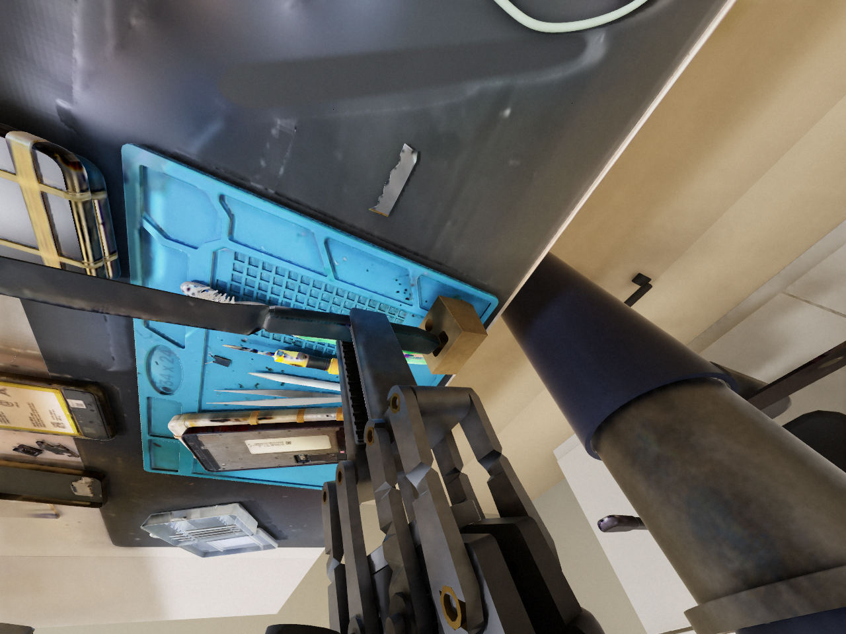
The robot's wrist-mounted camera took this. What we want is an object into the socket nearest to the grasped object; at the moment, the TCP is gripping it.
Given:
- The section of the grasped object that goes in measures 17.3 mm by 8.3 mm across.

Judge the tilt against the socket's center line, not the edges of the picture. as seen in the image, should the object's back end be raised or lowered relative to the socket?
it should be lowered.

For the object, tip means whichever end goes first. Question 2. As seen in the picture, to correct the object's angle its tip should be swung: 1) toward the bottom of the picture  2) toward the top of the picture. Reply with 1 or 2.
2

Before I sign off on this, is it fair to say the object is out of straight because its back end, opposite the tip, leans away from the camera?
Yes

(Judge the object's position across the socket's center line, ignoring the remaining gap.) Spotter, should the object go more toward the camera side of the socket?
Yes

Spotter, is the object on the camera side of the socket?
No

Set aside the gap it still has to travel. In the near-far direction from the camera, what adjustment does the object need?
Move it nearer the camera.
